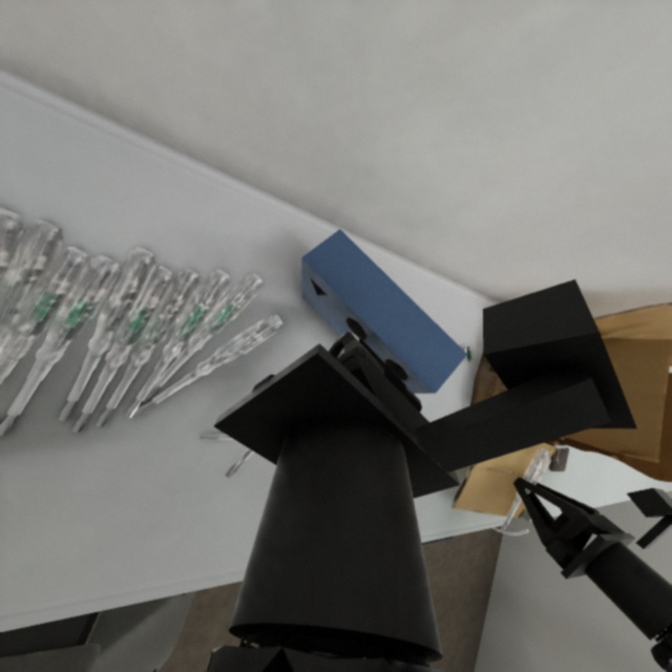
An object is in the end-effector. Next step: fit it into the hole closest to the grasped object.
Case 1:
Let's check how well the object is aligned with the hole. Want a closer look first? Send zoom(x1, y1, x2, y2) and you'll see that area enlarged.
zoom(300, 270, 410, 380)
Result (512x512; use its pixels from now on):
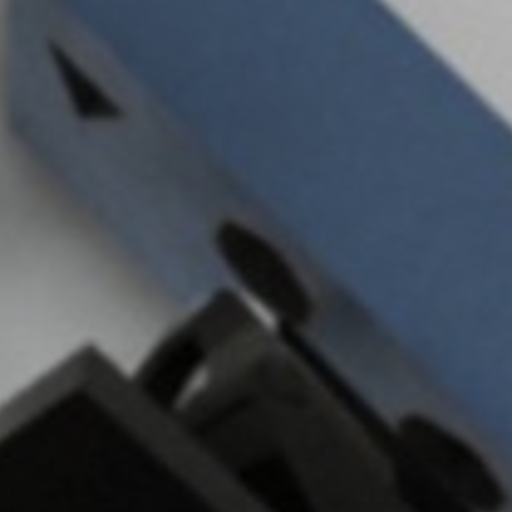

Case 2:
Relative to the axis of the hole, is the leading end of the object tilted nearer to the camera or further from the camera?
nearer

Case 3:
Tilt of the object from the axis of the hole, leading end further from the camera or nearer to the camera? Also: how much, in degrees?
nearer, 9.0°
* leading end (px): [254, 306]
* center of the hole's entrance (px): [264, 274]
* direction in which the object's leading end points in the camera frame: [0.67, -0.73, 0.12]
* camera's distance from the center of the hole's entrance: 19.5 cm
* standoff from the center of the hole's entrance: 5.5 mm
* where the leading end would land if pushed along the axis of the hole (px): [275, 286]
